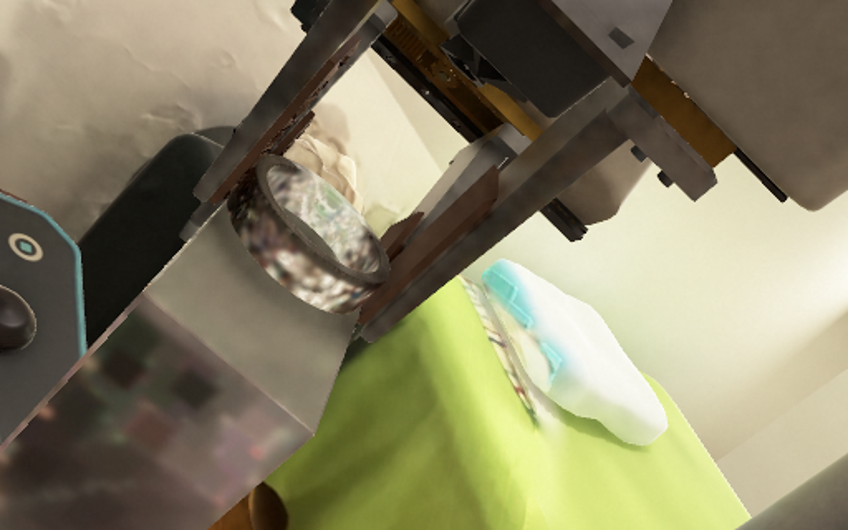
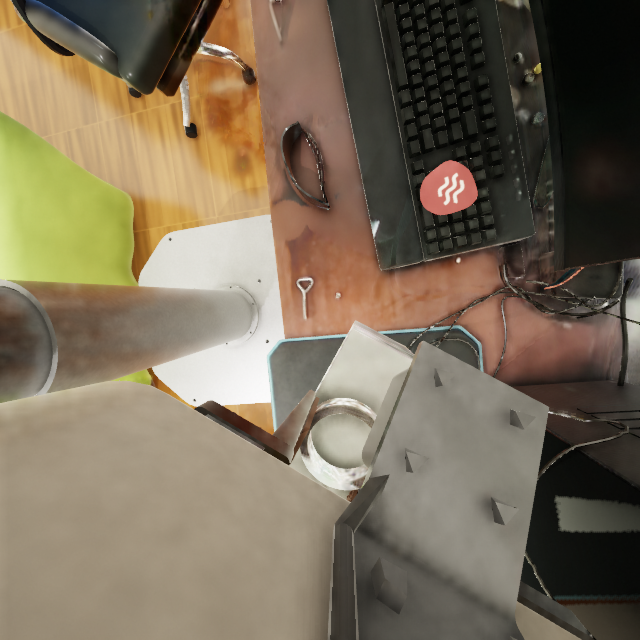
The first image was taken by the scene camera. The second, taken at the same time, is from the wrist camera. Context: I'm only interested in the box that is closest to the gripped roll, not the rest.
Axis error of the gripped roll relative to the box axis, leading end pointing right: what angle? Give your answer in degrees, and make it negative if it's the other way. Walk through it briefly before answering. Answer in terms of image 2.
Leading end at x=344, y=437
10 mm back along its center line: x=342, y=447
If it were straight, that would be at x=342, y=446
The difference has a component of 0.2 px right
At about 1.98 px/mm, that's 0.2 / 1.98 = 0.1 mm
Its rear end leans asin(0.1 / 10) = 1° that way, so its leading end points left
Final answer: -1

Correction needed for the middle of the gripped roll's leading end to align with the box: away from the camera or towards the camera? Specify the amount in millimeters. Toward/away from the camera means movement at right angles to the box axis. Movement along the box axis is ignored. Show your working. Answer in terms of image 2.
Image 2: leading end at x=344, y=437, box at x=346, y=423
Image 1: leading end at x=296, y=249, box at x=287, y=272
Let g be the gap along the axis, d the offset away from image 2's camera, and s the offset to the right in image 2
s ≈ -0.2 mm
In image 2 it looks 7.3 mm out along the axis: 0.42 g + 0.91 d = 7.3
In image 1 it looks 5.8 mm out along the axis: 0.9 g + 0.39 d - 0.19 s = 5.8
Solving: g = 3.7 mm, d = 6.3 mm
Final answer: 6.3 mm towards

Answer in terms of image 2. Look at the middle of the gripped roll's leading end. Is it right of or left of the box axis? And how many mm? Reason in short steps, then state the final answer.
Leading end at x=344, y=437, box at x=346, y=423
Gap along the axis ≈ 3.6 mm
Pushed straight on, it lands at x=344, y=434
Its miss has a component of 0.4 px left
Scale that way ≈ 1.82 px/mm
Offset = 0.4 / 1.82 = 0.2 mm
Final answer: 0.2 mm left
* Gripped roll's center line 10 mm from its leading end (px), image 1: x=321, y=222
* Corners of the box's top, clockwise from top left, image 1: x=265, y=157, x=379, y=262, x=319, y=437, x=141, y=288
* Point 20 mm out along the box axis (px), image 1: x=339, y=219
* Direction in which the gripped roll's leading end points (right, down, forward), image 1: [-0.68, 0.66, 0.31]
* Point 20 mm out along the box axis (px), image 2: x=343, y=441
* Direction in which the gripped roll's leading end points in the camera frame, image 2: [0.15, -0.10, 0.98]
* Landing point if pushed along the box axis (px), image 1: x=287, y=258
